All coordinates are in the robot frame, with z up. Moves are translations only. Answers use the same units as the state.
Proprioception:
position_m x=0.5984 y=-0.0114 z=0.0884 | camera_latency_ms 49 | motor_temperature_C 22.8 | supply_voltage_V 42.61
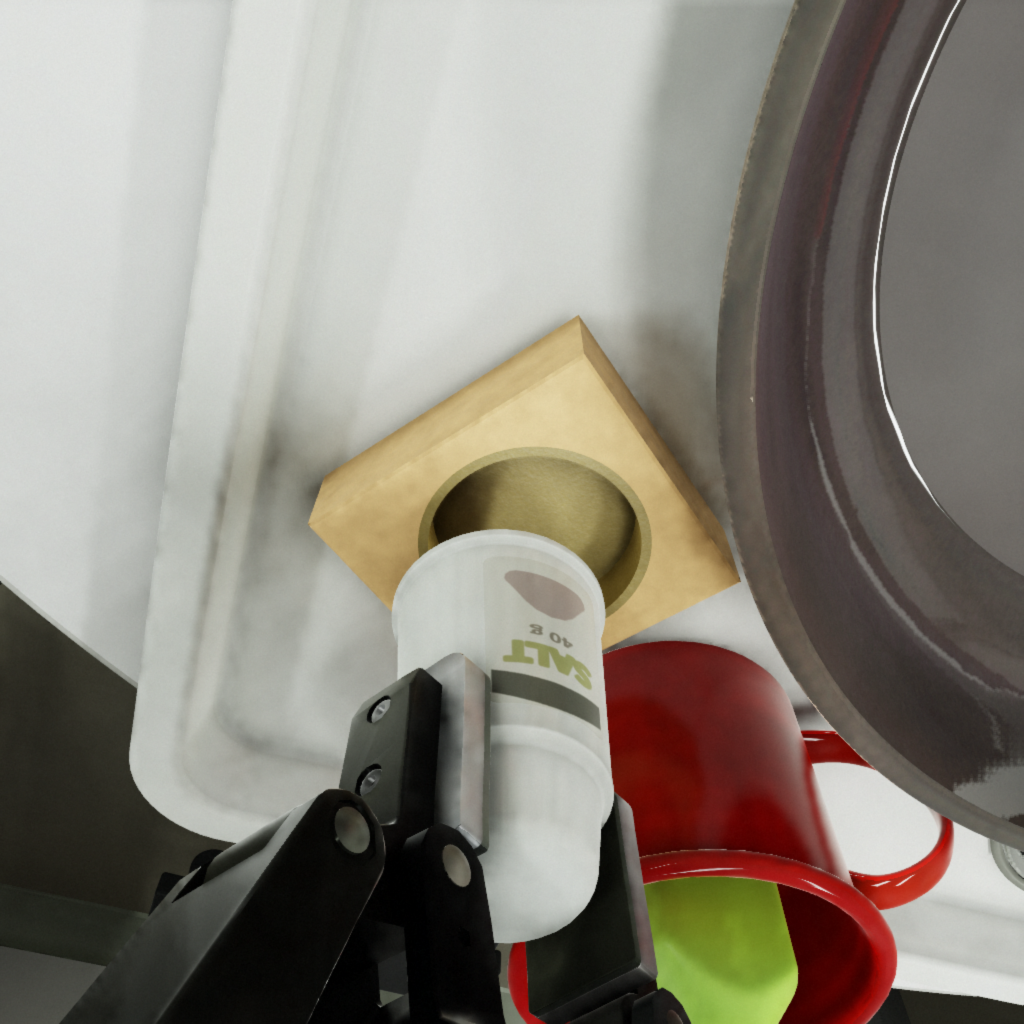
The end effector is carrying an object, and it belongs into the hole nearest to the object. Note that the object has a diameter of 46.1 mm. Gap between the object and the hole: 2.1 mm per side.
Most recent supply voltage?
42.61 V
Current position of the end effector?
x=0.5984 y=-0.0114 z=0.0884
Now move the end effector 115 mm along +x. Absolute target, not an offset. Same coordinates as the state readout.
x=0.7134 y=-0.0114 z=0.0884
